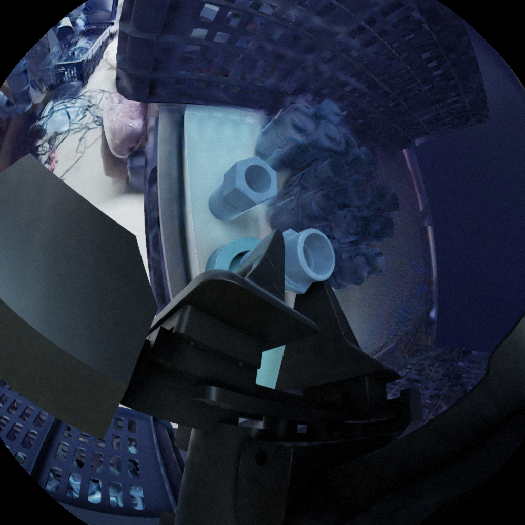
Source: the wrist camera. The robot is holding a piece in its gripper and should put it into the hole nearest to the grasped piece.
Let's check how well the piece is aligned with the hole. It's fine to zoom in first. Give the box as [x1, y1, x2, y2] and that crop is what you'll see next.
[210, 200, 340, 330]
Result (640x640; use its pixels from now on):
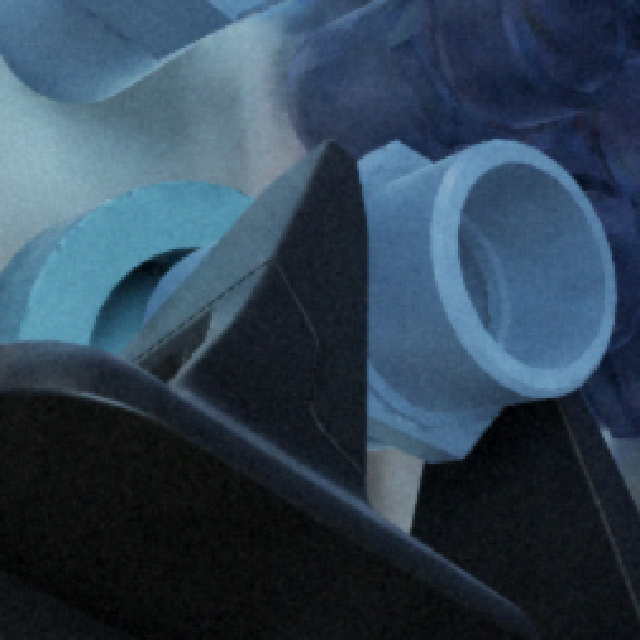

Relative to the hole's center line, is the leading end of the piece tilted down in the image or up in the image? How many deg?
8° down

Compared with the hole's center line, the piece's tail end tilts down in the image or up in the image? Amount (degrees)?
8° up

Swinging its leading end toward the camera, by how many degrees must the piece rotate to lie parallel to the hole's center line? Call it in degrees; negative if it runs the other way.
-3

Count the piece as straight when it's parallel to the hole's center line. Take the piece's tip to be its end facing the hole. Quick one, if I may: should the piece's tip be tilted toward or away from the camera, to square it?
Away

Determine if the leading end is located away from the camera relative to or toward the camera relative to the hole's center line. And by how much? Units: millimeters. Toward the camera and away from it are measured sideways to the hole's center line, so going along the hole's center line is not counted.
3.3 mm away

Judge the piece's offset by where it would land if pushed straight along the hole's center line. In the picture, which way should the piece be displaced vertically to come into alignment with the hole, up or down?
Down
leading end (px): [239, 355]
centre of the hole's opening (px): [200, 366]
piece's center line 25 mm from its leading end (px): [347, 322]
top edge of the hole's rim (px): [195, 246]
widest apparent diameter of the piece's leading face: 223 px
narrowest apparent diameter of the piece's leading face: 188 px
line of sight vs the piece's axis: 32°
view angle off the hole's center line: 26°
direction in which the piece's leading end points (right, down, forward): [-0.53, 0.19, 0.83]
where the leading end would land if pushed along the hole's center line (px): [220, 356]
